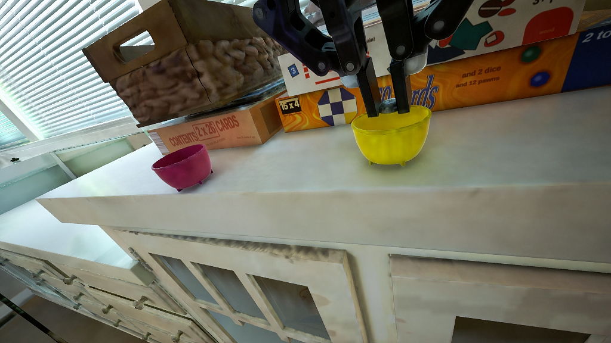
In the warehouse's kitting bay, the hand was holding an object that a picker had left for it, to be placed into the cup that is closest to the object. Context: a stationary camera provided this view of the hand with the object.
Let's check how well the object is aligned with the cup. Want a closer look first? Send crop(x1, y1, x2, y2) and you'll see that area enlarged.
crop(340, 40, 480, 180)
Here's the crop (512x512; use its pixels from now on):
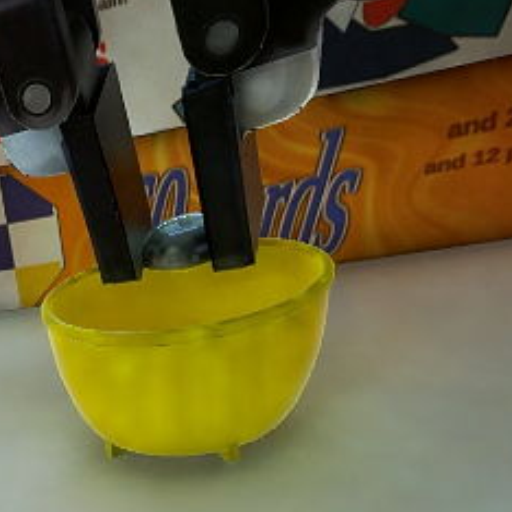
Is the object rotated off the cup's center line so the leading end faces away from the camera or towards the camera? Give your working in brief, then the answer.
Leading end at [187, 258]
10 mm back along its center line: [180, 213]
If it were straight, that would be at [184, 210]
The difference has a component of 1.2 px towards the camera
At about 1.26 px/mm, that's 1.2 / 1.26 = 1.0 mm
Its rear end leans asin(1.0 / 10) = 6° that way, so its leading end points away from the camera
Final answer: Away
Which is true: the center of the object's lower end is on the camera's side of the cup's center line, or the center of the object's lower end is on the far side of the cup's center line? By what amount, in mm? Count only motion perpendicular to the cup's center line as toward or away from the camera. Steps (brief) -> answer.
Leading end at [187, 258], cup at [176, 281]
Gap along the axis ≈ 5.0 mm
Pushed straight in, it lands at [188, 280]
Its miss has a component of 0.9 px towards the camera
Scale that way ≈ 1.53 px/mm
Offset = 0.9 / 1.53 = 0.6 mm
Final answer: Camera's side, 0.6 mm
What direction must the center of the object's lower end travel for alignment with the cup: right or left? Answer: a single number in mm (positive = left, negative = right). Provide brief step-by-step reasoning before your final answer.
Leading end at [187, 258], cup at [176, 281]
Gap along the axis ≈ 5.0 mm
Pushed straight in, it lands at [188, 280]
Its miss has a component of 11.9 px right
Scale that way ≈ 5.06 px/mm
Offset = 11.9 / 5.06 = 2.4 mm
Final answer: 2.4
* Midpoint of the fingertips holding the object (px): [183, 247]
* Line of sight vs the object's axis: 67°
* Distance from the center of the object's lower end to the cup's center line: 2.4 mm
